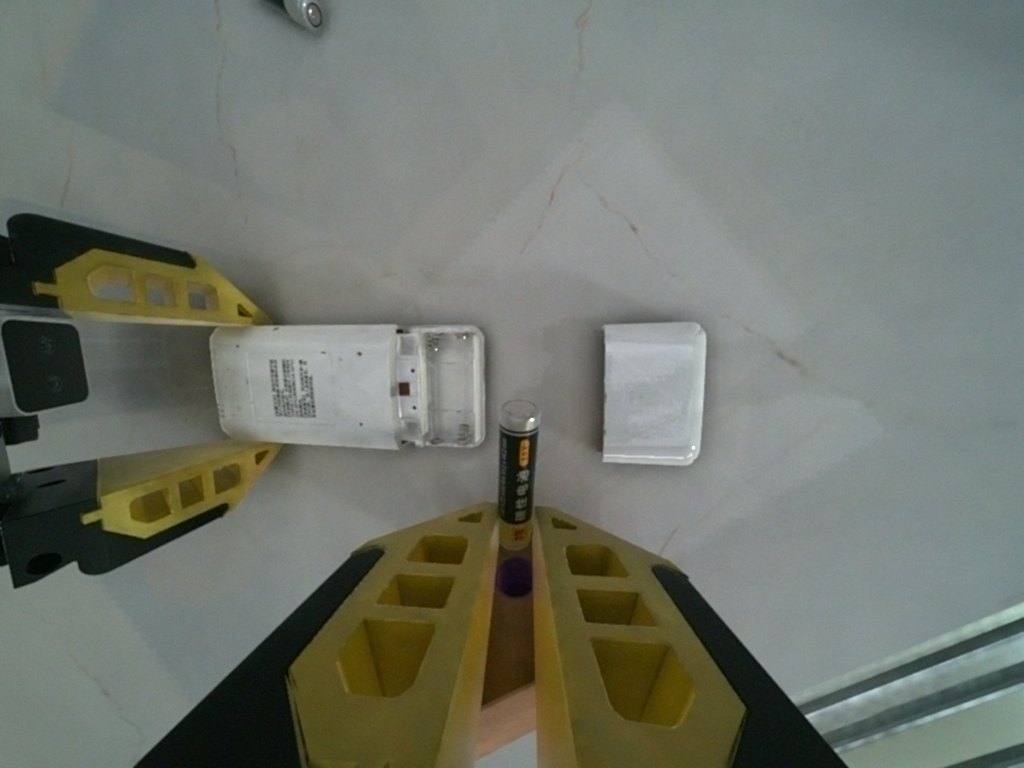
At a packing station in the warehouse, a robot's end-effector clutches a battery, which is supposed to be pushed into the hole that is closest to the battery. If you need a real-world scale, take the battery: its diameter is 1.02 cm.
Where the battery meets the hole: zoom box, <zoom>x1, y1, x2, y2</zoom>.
<zoom>380, 430, 610, 660</zoom>
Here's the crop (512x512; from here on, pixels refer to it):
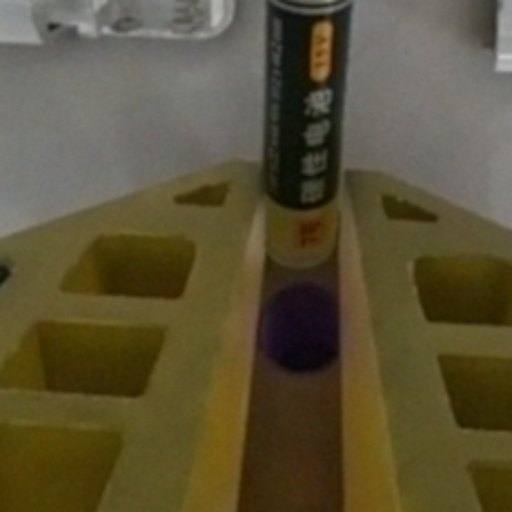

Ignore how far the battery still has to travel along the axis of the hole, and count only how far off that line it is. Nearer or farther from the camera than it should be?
farther

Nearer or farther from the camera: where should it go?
nearer

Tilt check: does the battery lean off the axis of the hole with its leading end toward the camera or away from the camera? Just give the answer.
toward

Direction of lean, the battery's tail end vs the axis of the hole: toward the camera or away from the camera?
away
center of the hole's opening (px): (303, 326)
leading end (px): (298, 242)
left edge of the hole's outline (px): (260, 333)
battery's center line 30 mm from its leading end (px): (306, 59)
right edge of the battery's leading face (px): (334, 240)
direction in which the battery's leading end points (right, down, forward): [-0.03, 0.92, 0.40]
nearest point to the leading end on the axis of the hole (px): (293, 254)
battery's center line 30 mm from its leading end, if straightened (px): (277, 73)
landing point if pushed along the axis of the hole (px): (306, 314)
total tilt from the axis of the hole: 7.6°
